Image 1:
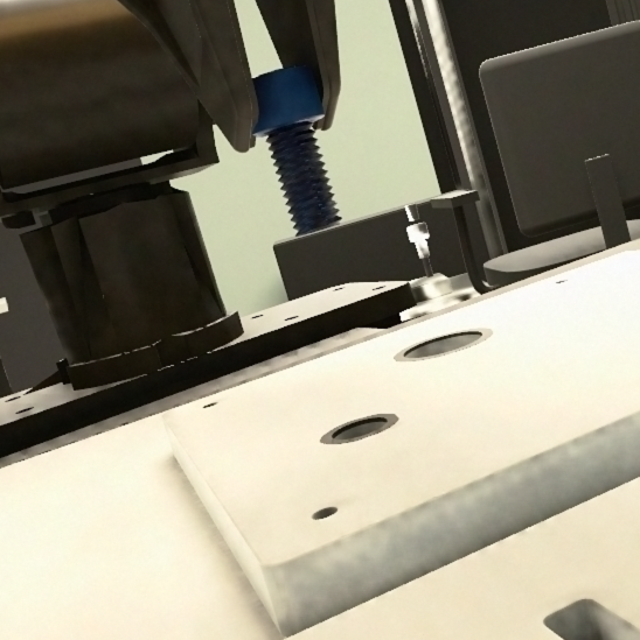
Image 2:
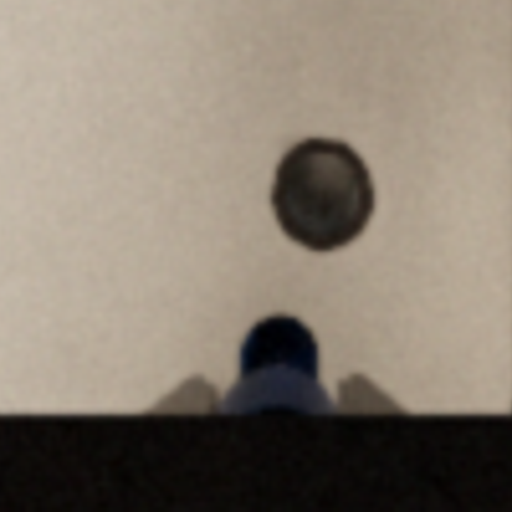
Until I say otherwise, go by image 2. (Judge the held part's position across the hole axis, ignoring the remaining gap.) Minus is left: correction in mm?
4.5 mm
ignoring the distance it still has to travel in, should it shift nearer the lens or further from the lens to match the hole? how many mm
nearer the lens, 5.8 mm
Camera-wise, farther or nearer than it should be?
Farther
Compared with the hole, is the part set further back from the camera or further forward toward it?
Further back
